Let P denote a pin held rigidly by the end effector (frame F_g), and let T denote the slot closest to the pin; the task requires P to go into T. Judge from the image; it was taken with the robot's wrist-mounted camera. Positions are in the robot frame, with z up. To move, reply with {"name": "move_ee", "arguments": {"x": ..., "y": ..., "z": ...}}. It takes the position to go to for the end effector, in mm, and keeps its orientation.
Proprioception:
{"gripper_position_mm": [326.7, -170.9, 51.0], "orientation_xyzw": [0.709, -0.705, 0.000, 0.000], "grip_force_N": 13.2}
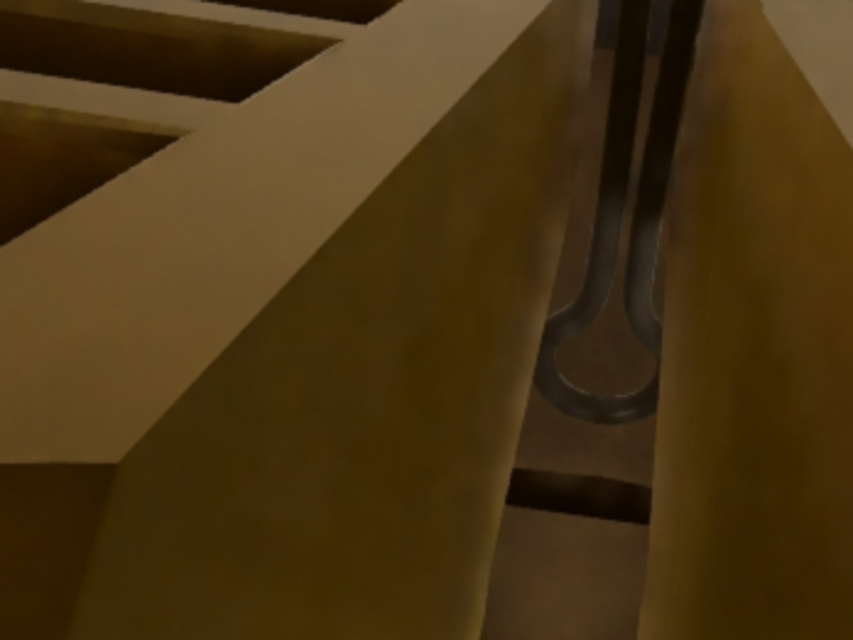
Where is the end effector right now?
[326.7, -170.9, 51.0]
